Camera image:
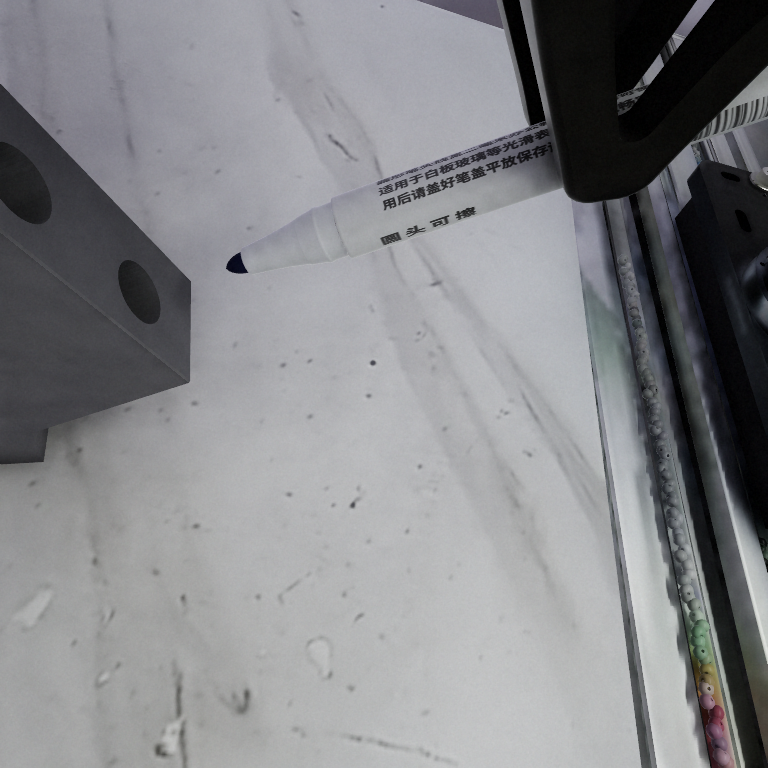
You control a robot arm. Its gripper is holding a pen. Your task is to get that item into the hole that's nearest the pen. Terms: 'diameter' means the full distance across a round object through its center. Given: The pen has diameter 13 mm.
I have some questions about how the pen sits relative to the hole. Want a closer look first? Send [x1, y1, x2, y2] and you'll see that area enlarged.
[90, 130, 490, 530]
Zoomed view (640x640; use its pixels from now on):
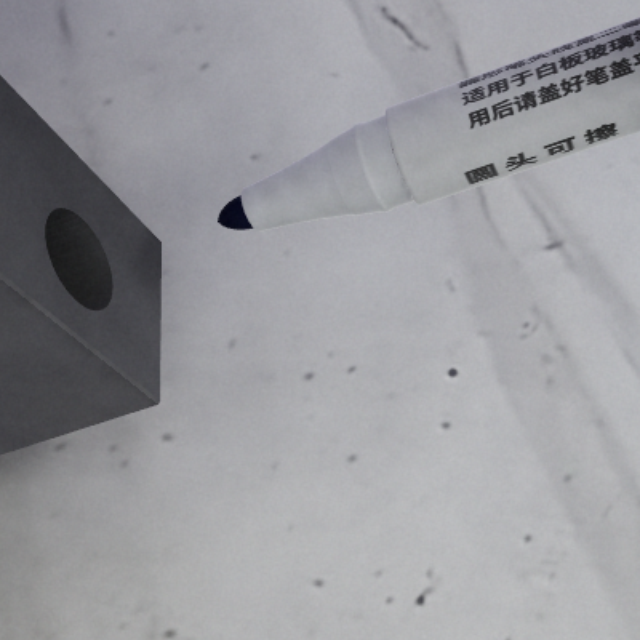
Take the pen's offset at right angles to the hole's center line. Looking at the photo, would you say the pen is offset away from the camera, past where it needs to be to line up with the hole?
No
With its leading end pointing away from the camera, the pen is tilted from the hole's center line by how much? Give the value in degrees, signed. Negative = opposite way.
0
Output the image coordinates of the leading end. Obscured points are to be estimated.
(217, 221)
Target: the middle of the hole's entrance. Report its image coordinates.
(80, 259)
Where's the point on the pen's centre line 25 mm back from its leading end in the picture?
(389, 162)
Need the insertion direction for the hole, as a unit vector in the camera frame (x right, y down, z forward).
[-0.94, 0.28, 0.19]
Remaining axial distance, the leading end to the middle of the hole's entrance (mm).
23.6 mm
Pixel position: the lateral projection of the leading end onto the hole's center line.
(226, 207)
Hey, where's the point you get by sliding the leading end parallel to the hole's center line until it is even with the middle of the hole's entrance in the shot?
(66, 275)
